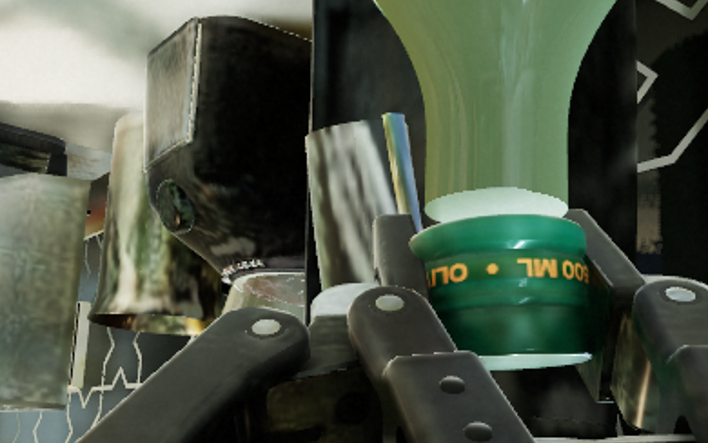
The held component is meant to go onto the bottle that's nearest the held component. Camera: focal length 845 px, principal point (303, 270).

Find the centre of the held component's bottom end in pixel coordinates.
(494, 234)
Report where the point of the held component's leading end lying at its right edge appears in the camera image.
(584, 228)
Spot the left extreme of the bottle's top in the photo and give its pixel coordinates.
(423, 211)
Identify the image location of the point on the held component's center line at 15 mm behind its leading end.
(500, 317)
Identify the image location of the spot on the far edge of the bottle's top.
(494, 229)
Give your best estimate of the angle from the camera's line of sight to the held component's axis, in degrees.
77
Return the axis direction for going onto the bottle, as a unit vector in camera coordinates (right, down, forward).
[0.06, -0.98, 0.21]
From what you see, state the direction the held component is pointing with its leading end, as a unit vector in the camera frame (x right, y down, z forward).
[-0.02, -0.98, 0.20]
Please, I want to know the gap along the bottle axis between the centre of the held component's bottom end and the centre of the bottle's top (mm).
4.4
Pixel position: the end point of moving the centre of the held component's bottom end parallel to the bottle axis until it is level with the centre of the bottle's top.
(494, 211)
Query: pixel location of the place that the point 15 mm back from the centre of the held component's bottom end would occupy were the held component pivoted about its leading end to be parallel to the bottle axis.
(493, 316)
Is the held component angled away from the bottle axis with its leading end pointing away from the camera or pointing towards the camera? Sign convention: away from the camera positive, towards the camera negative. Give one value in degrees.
-2
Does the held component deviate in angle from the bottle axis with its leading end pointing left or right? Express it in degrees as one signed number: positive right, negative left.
-4
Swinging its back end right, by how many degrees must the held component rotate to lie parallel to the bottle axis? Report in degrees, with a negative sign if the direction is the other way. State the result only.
-4
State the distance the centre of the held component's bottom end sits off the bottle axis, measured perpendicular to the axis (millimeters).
0.3
